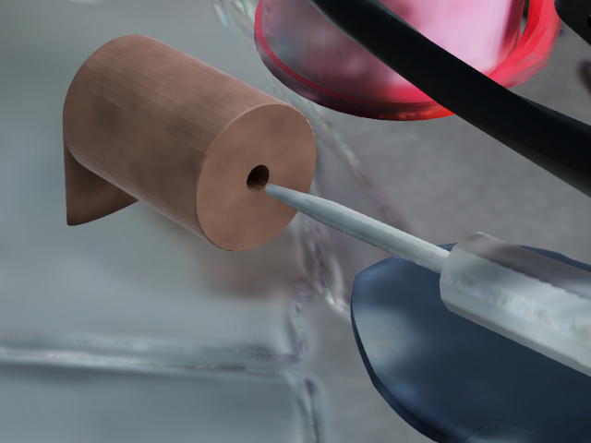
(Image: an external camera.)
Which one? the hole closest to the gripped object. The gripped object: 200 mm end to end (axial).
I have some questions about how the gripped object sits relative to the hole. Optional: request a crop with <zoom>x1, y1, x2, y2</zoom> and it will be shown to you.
<zoom>230, 100, 370, 240</zoom>
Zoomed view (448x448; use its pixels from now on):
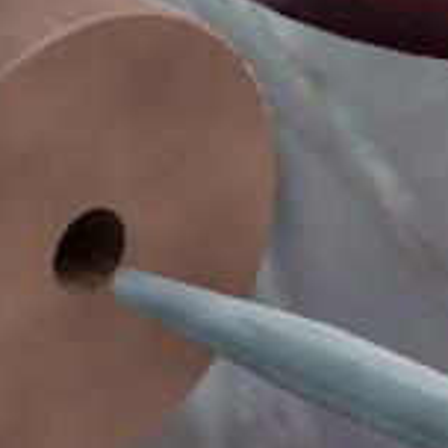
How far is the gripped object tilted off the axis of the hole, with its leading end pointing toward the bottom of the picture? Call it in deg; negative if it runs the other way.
4
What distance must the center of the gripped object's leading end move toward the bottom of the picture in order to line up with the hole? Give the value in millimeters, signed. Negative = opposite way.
-0.9
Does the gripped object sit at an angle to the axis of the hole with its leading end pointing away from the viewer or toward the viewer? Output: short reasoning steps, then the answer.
Leading end at (126, 285)
30 mm back along its center line: (372, 388)
If it were straight, that would be at (379, 424)
The difference has a component of 22.1 px toward the viewer
At about 8.28 px/mm, that's 22.1 / 8.28 = 2.7 mm
Its rear end leans asin(2.7 / 30) = 5° that way, so its leading end points away from the viewer
Answer: Away
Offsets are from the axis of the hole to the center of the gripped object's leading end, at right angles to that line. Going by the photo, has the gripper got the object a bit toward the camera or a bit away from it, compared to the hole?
A bit away from the camera, 3.7 mm.
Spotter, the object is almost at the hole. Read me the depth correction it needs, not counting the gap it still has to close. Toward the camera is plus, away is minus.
+3.7 mm
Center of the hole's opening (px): (89, 251)
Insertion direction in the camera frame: [-0.66, -0.37, 0.66]
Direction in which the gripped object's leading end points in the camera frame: [-0.64, -0.28, 0.72]
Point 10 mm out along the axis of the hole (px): (171, 296)
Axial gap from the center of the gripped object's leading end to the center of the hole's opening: 1.9 mm
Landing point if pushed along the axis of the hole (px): (111, 276)
